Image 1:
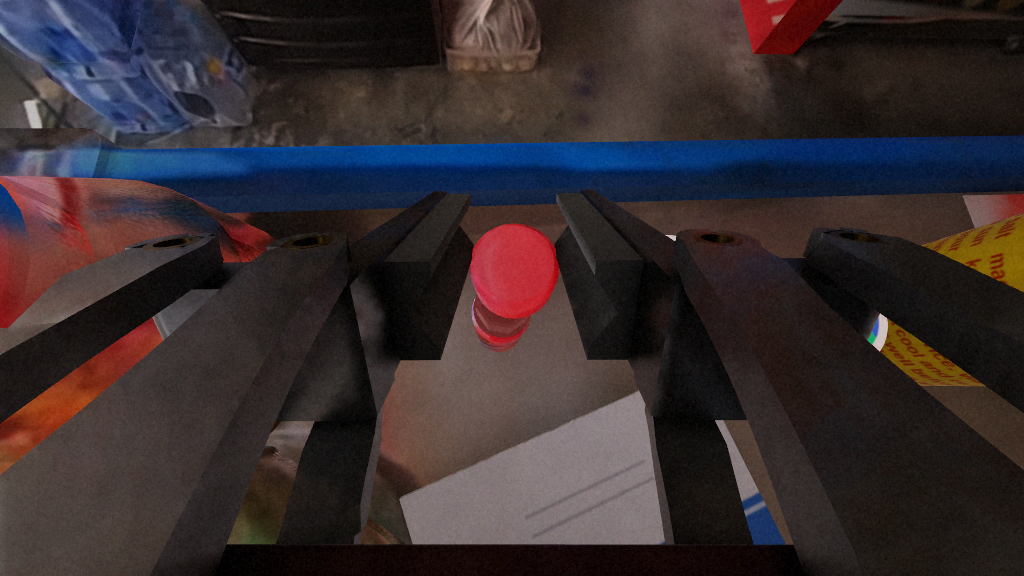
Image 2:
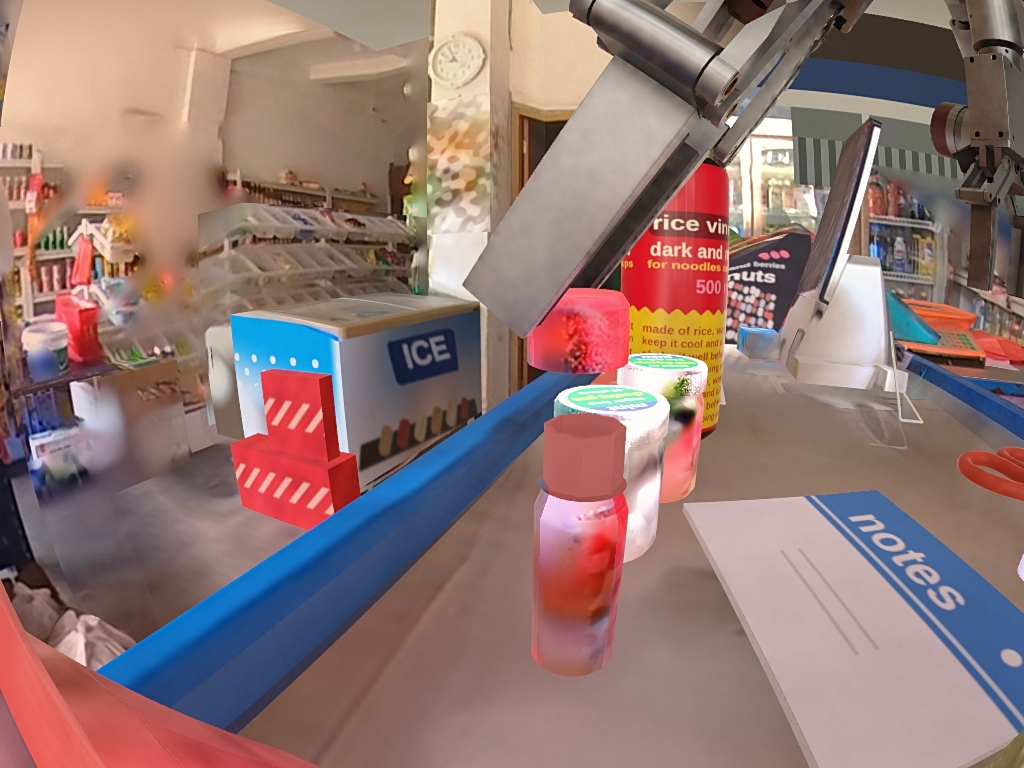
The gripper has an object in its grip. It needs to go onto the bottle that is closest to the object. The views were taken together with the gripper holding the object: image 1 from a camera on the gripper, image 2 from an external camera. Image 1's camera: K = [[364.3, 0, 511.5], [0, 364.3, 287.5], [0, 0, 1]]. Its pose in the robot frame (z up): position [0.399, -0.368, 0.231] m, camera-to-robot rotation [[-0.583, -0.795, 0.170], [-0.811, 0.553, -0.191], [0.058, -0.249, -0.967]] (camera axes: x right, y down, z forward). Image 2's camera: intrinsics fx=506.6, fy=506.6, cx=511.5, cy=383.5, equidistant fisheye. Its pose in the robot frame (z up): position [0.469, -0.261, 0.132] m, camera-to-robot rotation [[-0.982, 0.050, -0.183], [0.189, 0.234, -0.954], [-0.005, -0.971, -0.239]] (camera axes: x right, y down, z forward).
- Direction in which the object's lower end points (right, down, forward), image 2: [0.03, 0.95, 0.30]
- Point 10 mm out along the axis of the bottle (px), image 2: [586, 391]
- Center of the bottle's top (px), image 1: [503, 299]
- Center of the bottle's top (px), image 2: [585, 425]
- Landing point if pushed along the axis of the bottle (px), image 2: [576, 420]
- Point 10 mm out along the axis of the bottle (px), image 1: [504, 294]
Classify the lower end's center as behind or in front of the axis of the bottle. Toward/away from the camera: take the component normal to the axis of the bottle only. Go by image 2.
Behind
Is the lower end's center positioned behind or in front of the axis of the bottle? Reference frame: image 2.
Behind
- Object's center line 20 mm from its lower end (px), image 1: [514, 261]
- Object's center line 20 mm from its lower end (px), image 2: [577, 291]
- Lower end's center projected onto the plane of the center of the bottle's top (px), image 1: [511, 291]
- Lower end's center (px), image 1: [514, 279]
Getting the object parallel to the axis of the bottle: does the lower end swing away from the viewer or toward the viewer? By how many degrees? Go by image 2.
Toward, 4 degrees
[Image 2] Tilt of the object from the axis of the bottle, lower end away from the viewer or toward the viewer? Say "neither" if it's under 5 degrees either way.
neither
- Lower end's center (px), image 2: [577, 360]
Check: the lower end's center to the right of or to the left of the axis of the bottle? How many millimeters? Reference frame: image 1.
Right, 3.1 mm
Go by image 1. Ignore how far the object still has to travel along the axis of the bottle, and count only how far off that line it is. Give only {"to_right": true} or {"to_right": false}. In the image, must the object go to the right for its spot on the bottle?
{"to_right": false}
